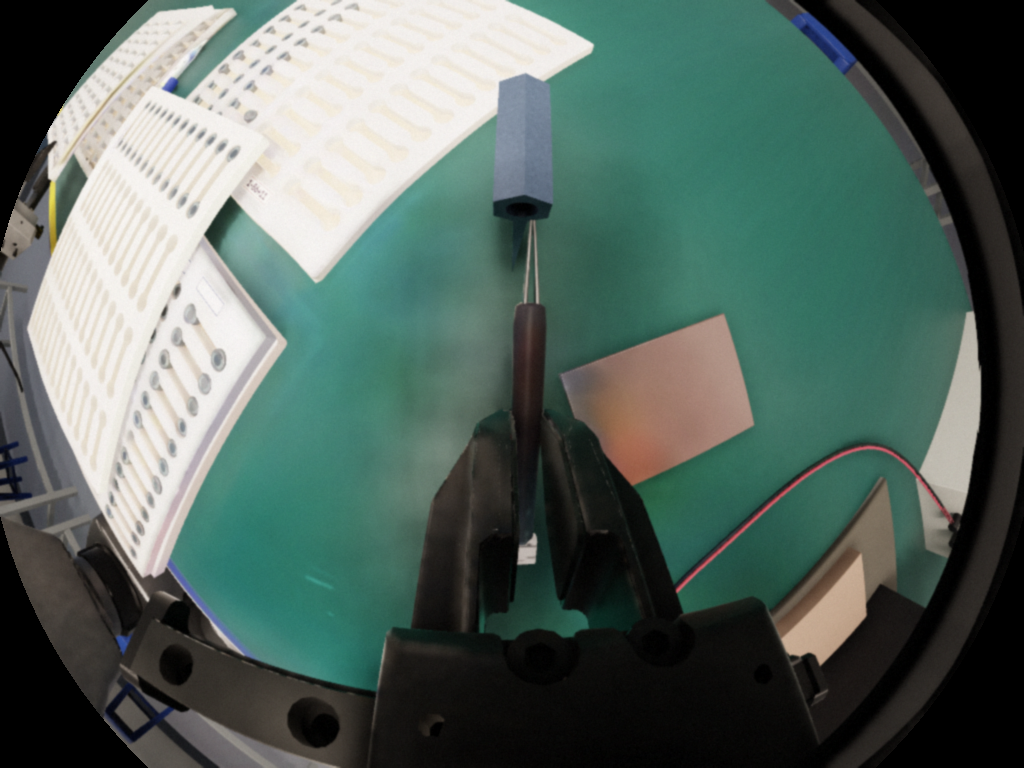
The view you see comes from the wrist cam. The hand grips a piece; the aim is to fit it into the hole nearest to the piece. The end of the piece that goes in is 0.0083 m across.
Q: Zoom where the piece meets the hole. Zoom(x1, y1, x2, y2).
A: zoom(460, 160, 640, 340)
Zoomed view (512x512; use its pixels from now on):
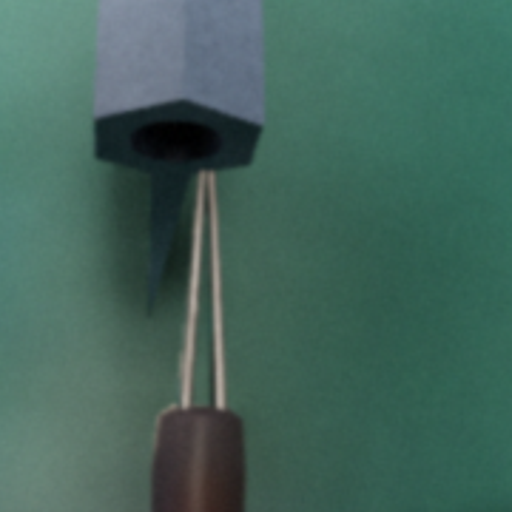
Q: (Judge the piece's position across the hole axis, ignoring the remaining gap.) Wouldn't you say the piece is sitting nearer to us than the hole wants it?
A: Yes
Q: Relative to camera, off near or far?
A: Near
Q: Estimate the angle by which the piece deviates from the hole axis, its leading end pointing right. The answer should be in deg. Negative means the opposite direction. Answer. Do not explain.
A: 1
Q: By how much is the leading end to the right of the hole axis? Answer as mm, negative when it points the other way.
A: 3
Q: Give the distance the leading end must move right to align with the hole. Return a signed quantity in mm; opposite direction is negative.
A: -3
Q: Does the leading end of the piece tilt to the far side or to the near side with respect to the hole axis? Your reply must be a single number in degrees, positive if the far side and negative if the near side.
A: -14
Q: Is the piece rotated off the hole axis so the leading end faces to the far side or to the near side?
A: near side
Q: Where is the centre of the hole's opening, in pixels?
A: (176, 142)
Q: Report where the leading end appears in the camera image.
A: (207, 170)
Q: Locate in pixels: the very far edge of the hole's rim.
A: (176, 161)
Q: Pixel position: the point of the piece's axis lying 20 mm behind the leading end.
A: (201, 384)
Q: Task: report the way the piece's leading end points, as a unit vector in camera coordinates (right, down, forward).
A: [0.02, -0.96, -0.26]
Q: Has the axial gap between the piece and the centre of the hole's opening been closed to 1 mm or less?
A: no
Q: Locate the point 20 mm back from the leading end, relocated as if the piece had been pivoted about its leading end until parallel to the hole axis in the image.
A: (205, 379)
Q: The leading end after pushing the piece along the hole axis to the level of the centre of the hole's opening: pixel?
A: (207, 118)
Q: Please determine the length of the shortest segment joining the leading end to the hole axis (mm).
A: 6
